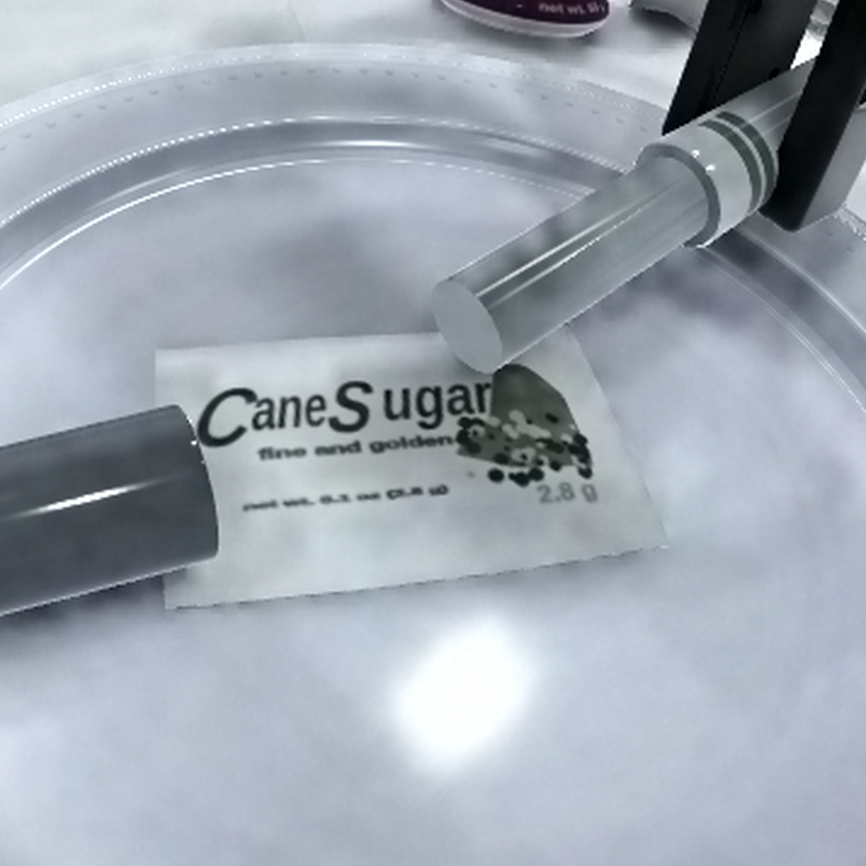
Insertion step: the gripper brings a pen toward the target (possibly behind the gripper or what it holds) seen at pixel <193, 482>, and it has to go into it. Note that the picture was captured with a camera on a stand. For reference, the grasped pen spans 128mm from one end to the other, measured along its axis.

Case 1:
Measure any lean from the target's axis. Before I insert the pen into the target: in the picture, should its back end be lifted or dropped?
Dropped
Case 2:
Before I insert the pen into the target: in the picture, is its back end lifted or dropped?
Lifted
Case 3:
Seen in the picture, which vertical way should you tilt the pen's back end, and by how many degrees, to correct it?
Down, 18°
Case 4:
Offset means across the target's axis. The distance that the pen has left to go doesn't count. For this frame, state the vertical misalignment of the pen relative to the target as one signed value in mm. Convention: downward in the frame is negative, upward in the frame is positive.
+9 mm
